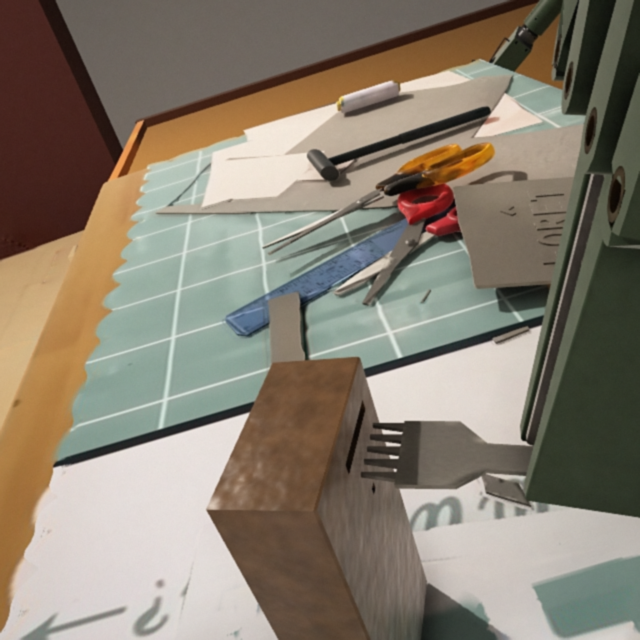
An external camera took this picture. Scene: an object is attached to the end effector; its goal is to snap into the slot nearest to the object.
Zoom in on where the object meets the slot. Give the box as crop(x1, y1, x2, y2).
crop(320, 300, 600, 580)
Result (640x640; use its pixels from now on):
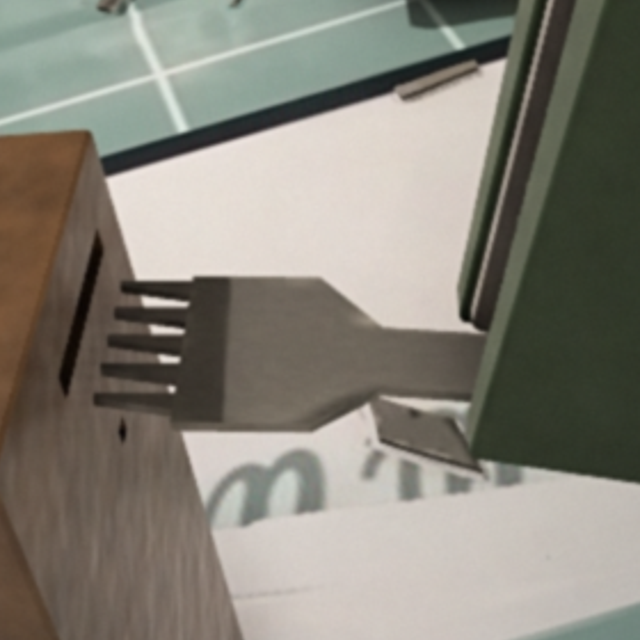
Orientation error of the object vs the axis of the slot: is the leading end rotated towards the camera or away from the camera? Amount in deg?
towards, 7°
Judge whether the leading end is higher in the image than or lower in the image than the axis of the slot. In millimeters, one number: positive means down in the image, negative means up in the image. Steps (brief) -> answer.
Leading end at (104, 340), slot at (82, 309)
Gap along the axis ≈ 1.5 mm
Pushed straight in, it lands at (90, 341)
Its miss has a component of 31.8 px down in the image
Scale that way ≈ 9.97 px/mm
Offset = 31.8 / 9.97 = 3.2 mm
Final answer: +3.2
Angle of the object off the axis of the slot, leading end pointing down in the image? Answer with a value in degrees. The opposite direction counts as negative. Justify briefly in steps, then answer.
Leading end at (104, 340)
30 mm back along its center line: (409, 359)
If it were straight, that would be at (407, 335)
The difference has a component of 25.2 px down in the image
At about 10.64 px/mm, that's 25.2 / 10.64 = 2.4 mm
Its rear end leans asin(2.4 / 30) = 5° that way, so its leading end points up in the image
Final answer: -5
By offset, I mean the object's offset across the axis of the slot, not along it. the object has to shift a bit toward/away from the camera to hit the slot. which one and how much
toward, 2.5 mm
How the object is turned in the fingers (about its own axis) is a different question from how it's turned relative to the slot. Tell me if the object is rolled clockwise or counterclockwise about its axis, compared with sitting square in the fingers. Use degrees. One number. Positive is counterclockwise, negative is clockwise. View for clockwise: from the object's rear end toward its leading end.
+3
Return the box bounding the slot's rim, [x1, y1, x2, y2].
[58, 227, 104, 401]
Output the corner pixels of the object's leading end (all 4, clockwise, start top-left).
(114, 279), (115, 287), (93, 406), (92, 398)
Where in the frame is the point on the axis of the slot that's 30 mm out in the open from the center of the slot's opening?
(385, 301)
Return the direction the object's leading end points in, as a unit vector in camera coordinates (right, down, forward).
[-0.97, -0.01, 0.25]
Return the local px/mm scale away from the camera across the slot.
2.9
